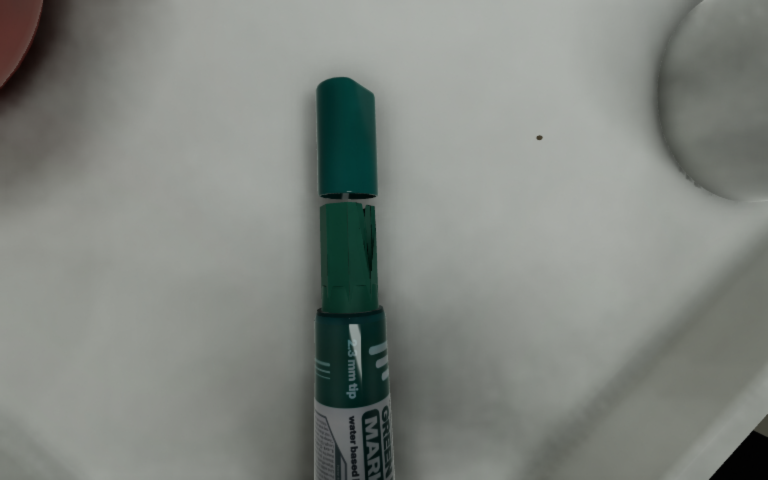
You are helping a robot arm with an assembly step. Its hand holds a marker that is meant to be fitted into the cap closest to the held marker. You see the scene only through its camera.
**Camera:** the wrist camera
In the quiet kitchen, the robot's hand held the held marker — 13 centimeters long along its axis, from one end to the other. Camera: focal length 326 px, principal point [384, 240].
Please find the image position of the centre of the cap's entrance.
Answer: [348, 196]
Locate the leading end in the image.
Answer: [347, 206]
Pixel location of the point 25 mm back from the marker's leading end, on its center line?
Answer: [350, 295]
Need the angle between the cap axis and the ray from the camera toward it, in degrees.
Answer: 84
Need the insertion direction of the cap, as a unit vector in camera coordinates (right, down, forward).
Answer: [-0.02, -1.00, -0.03]
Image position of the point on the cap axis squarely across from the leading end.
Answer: [348, 207]
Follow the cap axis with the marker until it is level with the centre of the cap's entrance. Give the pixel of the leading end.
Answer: [347, 194]
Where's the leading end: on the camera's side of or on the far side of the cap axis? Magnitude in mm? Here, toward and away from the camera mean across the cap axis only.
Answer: Unclear from this view: somewhere between 13.0 mm to the camera's side and 1.0 mm to the camera's side. I'd look again from closer, or from another side.
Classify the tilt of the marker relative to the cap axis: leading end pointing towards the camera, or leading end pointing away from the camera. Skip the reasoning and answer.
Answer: away
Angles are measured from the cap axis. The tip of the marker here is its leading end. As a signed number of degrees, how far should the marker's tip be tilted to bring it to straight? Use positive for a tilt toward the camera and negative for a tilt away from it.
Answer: +5°
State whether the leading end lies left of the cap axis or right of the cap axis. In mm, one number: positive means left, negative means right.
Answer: 0.2
